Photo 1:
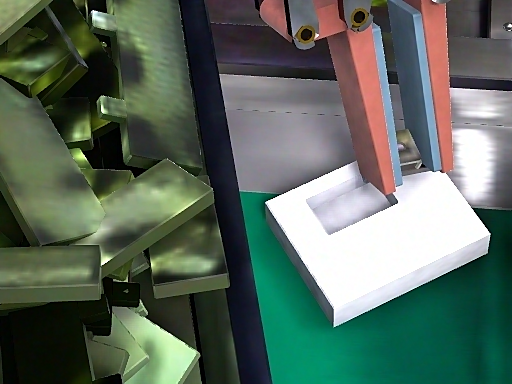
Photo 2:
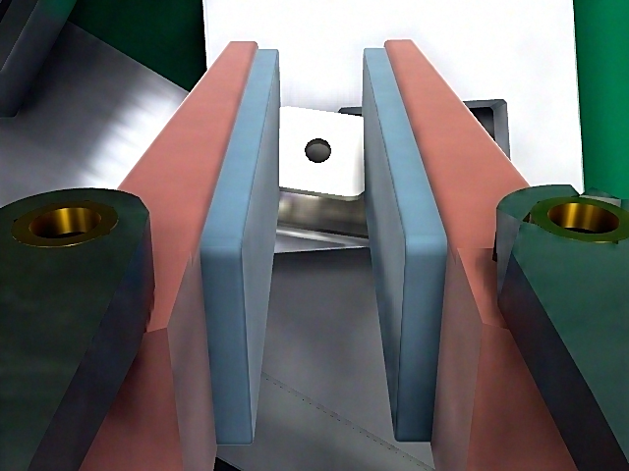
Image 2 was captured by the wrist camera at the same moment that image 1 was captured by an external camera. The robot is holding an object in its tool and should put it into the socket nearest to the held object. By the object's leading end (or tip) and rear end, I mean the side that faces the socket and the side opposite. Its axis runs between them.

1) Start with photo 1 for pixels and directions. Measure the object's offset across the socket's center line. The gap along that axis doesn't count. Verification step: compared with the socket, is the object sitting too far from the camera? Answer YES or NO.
YES
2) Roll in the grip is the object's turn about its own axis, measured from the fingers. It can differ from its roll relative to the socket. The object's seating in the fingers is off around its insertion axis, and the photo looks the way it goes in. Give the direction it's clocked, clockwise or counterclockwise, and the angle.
clockwise, 9°
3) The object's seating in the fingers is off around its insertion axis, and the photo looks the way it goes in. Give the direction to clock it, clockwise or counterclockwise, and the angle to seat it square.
counterclockwise, 9°
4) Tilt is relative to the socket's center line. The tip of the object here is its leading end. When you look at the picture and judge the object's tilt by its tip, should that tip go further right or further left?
The tip should go further right.
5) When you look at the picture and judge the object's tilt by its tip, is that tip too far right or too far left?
The tip is too far left.
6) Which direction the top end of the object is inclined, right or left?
It is inclined to the right.
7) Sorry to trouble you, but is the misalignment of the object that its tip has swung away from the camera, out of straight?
Yes
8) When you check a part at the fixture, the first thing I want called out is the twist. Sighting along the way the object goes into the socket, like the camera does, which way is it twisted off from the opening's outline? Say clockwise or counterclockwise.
clockwise
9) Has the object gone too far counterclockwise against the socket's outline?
No
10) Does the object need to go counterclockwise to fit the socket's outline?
Yes
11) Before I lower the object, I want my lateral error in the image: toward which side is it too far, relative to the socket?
The right.
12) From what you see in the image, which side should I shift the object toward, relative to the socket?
The left
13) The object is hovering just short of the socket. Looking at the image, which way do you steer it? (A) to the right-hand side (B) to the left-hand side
B
